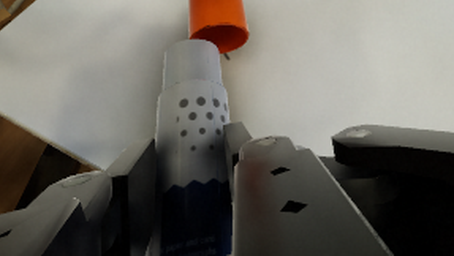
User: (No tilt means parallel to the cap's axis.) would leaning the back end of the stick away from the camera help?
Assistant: yes
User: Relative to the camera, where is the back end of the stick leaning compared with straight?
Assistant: Toward the camera
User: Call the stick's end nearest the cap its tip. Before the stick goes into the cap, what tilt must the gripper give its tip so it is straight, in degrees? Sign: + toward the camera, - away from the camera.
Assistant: +6.0°
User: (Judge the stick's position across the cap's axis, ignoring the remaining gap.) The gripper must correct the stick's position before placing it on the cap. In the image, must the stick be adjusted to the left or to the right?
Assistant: To the right
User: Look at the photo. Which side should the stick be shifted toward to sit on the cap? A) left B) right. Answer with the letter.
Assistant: B
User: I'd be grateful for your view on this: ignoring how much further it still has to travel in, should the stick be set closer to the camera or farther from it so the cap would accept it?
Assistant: closer
